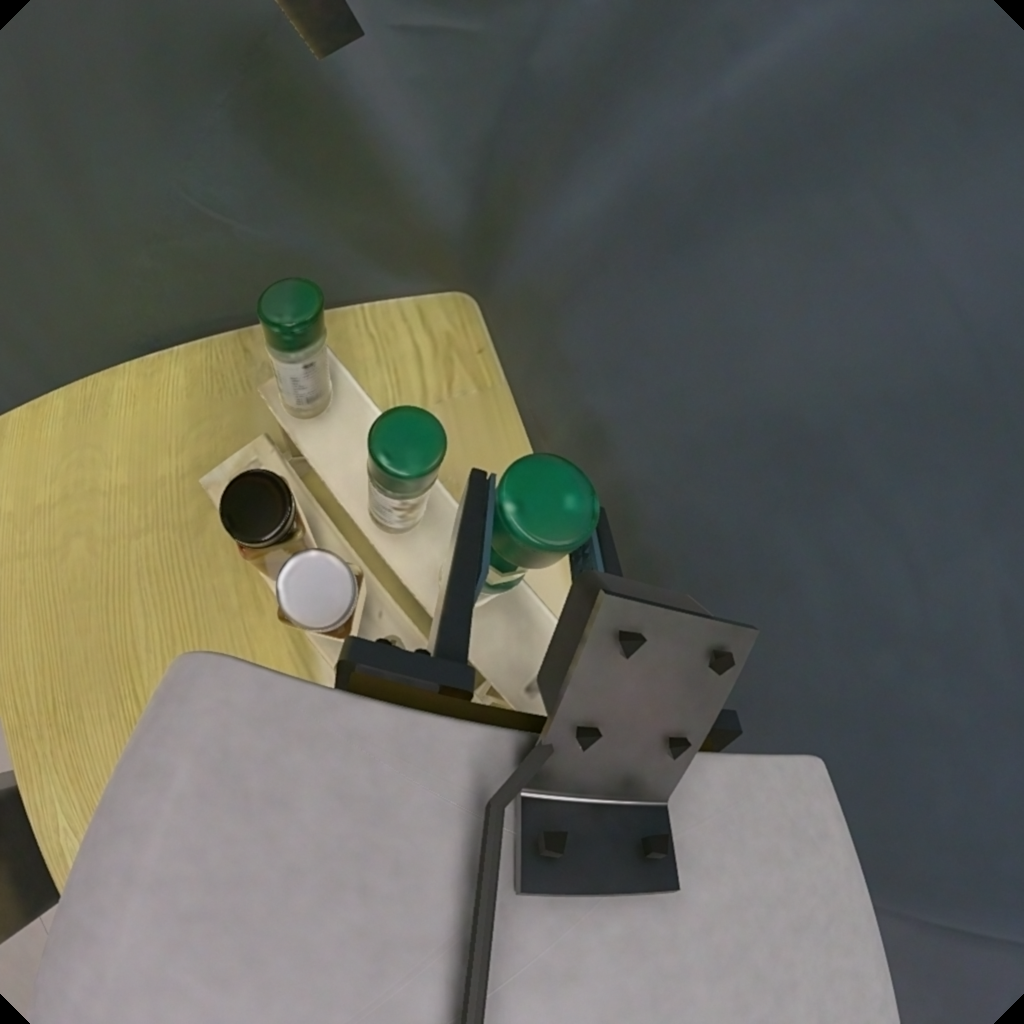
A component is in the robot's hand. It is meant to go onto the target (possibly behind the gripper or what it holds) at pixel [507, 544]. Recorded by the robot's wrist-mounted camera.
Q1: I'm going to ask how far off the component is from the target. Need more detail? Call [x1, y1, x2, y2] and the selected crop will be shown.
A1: [460, 440, 640, 620]
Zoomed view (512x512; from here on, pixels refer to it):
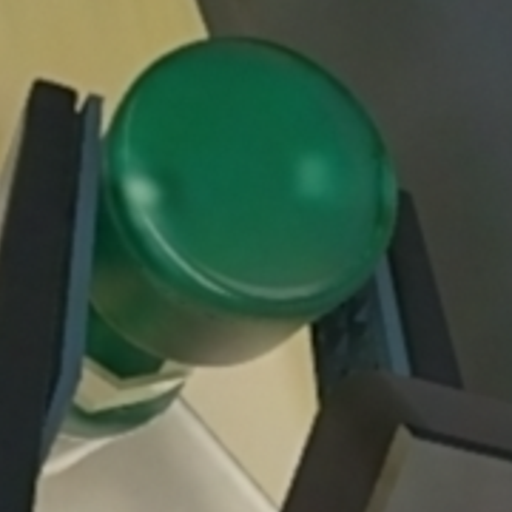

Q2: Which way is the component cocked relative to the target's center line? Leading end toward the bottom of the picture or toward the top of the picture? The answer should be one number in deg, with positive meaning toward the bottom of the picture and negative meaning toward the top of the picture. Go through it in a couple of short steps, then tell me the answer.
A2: Leading end at [197, 239]
20 mm back along its center line: [253, 176]
If it were straight, that would be at [250, 191]
The difference has a component of 15.2 px toward the top of the picture
At about 8.27 px/mm, that's 15.2 / 8.27 = 1.8 mm
Its tail end leans asin(1.8 / 20) = 5° that way, so its leading end points toward the bottom of the picture
Answer: +5
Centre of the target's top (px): [134, 296]
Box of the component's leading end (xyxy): [66, 117, 321, 367]
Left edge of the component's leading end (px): [66, 227]
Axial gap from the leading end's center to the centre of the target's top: 31.0 mm
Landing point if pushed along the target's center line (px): [134, 296]
